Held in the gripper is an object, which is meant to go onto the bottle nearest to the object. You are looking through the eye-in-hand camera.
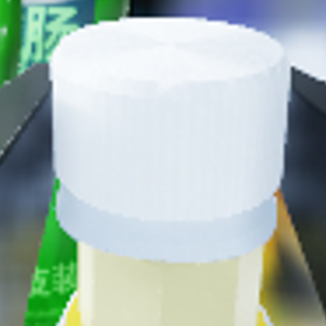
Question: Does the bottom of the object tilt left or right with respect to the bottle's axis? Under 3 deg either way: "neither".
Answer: neither
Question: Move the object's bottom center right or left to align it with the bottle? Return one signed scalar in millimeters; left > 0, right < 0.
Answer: -0.9
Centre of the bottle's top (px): (169, 210)
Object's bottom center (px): (165, 195)
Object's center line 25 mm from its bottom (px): (168, 53)
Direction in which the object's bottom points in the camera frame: [0.00, 0.96, 0.28]
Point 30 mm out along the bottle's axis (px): (177, 39)
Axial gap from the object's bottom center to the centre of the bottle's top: 2.7 mm
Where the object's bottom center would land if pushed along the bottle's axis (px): (164, 209)
